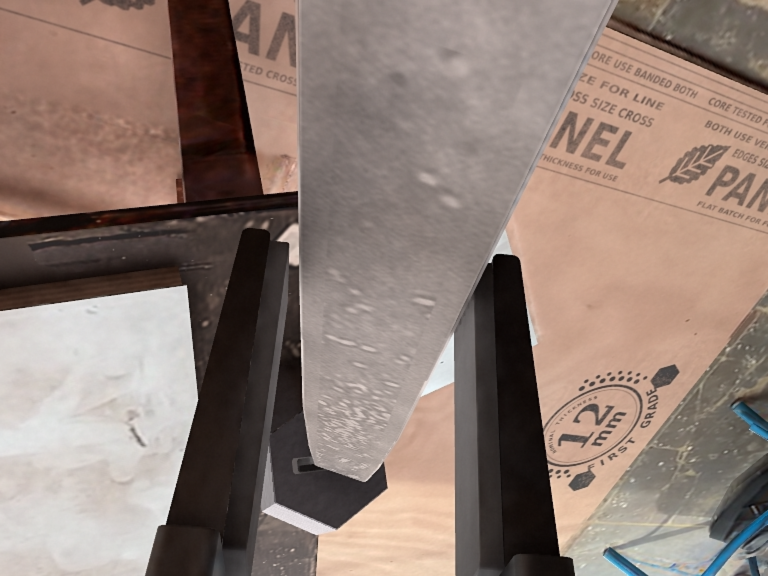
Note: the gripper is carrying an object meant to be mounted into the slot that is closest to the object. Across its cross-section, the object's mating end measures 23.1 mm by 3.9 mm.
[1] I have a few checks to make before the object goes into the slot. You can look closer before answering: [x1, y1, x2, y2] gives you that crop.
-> [260, 380, 430, 550]
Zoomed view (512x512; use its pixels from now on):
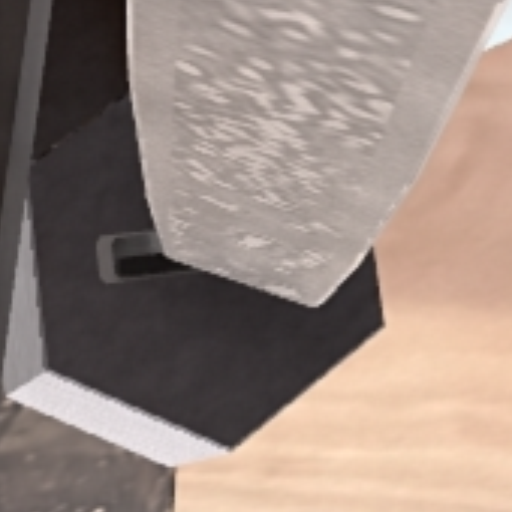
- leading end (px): (244, 270)
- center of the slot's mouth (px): (206, 247)
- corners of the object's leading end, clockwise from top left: (169, 230), (327, 285), (319, 310), (160, 255)
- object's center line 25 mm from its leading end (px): (252, 228)
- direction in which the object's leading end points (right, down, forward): [-0.08, 0.38, 0.92]
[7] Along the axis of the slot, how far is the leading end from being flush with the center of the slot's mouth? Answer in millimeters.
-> Can't tell exactly from nearly end-on: roughly 9 to 43 mm. A side view would settle it.
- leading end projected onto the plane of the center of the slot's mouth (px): (197, 297)
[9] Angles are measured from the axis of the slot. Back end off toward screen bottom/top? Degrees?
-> Toward screen top, 4°
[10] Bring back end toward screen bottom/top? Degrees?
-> Toward screen bottom, 4°
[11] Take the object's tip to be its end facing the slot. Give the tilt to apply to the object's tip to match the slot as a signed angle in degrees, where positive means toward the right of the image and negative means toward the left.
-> -9°
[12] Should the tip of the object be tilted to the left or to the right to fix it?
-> The tip should be tilted to the left.
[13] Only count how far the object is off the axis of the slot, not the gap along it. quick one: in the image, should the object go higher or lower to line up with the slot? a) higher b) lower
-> a
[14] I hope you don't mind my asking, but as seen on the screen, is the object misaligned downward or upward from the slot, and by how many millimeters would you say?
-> Downward, 6.4 mm
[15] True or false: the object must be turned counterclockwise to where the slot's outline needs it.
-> True
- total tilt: 10°
